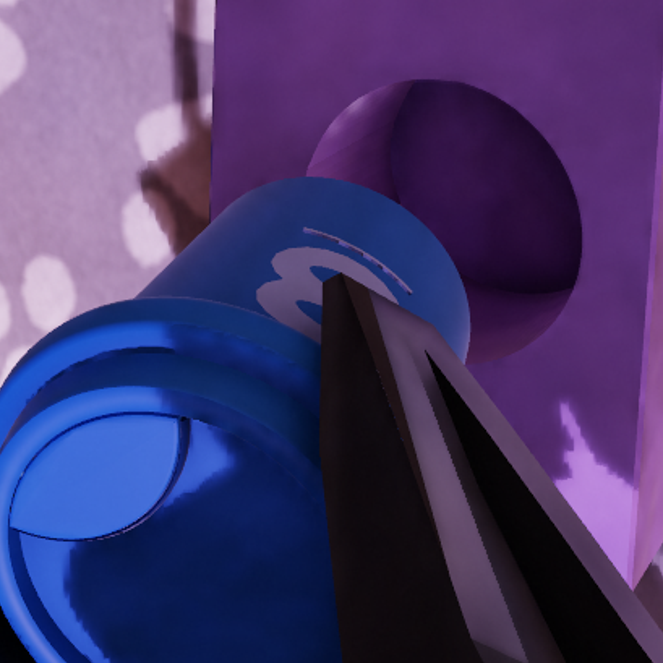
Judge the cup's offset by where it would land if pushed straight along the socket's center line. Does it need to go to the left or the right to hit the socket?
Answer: left
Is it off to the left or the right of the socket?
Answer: right
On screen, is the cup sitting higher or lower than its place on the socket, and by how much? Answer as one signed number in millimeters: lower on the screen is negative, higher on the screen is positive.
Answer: +1 mm
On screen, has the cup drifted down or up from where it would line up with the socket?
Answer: Up
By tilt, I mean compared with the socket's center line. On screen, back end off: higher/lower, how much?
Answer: Lower, 9°
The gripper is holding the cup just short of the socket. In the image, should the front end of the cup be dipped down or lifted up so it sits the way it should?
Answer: down
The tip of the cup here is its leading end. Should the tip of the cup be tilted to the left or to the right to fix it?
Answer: The tip should be tilted to the right.
